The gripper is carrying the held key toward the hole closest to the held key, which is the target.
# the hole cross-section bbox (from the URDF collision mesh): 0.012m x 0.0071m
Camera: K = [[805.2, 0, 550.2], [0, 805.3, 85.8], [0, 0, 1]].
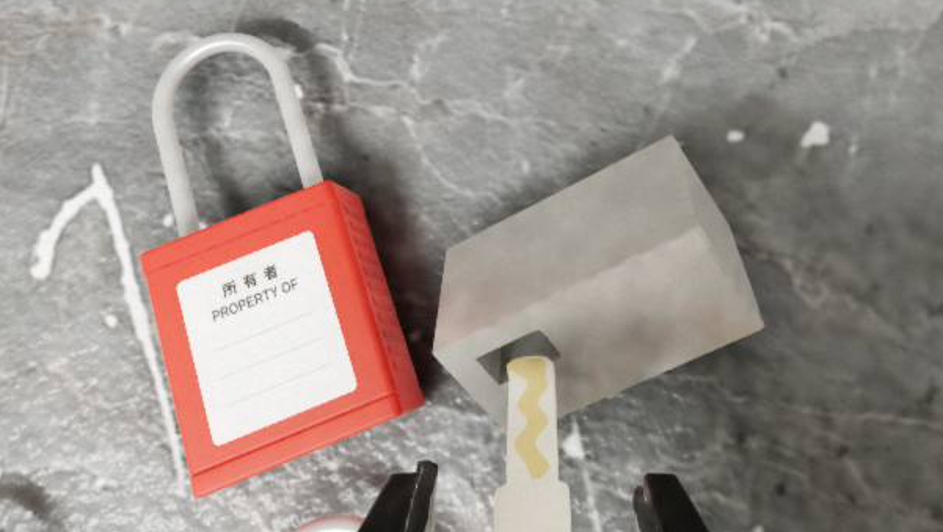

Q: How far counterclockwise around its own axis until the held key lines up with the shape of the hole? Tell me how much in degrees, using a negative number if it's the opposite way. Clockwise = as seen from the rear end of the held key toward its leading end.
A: 27
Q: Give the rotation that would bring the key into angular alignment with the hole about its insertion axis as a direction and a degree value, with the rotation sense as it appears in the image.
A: anticlockwise 27 deg
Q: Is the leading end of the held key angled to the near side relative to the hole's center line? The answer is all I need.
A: No
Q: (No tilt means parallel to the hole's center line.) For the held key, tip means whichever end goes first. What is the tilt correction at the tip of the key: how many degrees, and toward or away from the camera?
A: 2° toward the camera
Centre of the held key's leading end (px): [530, 360]
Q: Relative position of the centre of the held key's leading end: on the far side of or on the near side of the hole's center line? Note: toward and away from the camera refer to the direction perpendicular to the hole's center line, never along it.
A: Near side
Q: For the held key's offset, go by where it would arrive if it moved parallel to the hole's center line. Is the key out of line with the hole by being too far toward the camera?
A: Yes
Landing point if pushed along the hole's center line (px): [530, 354]
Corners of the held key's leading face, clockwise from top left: [507, 356], [551, 353], [553, 364], [509, 368]
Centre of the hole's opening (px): [518, 357]
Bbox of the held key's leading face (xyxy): [507, 353, 553, 368]
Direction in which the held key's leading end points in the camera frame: [-0.02, -0.44, 0.90]
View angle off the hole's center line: 46 degrees
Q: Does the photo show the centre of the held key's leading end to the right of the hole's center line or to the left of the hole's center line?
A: Right
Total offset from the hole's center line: 1.9 mm
